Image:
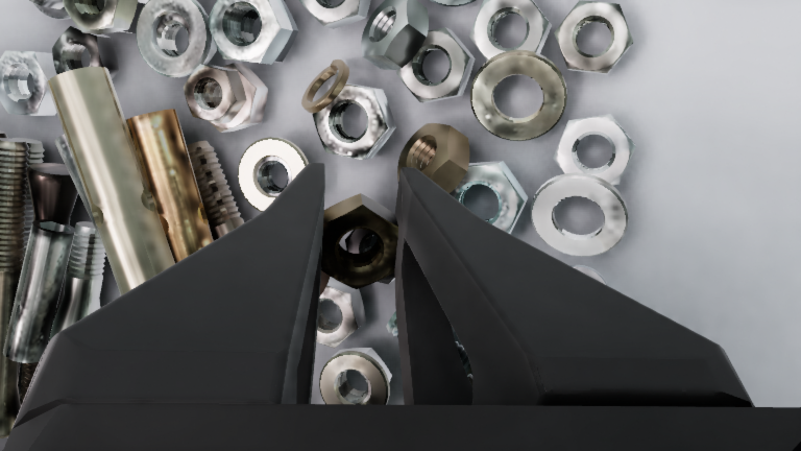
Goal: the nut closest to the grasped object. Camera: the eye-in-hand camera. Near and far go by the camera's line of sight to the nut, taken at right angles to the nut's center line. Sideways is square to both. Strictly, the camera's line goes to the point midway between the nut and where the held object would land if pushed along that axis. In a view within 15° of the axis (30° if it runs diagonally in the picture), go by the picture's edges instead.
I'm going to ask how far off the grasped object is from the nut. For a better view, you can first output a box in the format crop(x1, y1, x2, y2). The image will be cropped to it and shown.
crop(230, 100, 450, 320)
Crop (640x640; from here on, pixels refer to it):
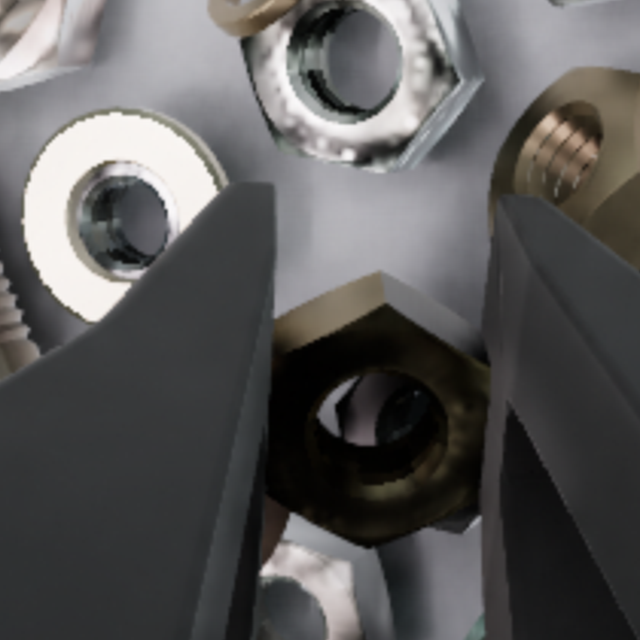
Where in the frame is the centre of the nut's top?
(428, 436)
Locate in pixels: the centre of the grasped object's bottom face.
(370, 387)
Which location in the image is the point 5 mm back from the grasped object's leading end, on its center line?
(375, 419)
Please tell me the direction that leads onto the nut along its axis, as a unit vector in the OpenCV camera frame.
[0.29, -0.16, 0.94]
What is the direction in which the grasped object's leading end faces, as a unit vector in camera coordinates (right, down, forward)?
[-0.11, -0.39, 0.91]
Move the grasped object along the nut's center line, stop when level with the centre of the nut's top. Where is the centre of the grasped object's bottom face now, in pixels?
(401, 372)
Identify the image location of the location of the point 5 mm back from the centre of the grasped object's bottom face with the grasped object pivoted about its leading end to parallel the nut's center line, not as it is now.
(342, 401)
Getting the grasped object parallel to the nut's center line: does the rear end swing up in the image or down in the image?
up
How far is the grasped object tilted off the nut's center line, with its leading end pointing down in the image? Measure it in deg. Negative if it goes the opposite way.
-23
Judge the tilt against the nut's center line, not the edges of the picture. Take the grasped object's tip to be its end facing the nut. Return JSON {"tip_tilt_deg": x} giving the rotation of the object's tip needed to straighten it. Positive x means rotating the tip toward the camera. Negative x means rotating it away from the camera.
{"tip_tilt_deg": 14}
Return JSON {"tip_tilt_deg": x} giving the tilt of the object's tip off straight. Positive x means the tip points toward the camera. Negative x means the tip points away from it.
{"tip_tilt_deg": -14}
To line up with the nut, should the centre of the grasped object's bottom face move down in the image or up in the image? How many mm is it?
4.7 mm down
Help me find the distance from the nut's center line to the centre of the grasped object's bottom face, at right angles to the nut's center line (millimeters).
4.7
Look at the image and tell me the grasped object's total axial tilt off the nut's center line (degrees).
27
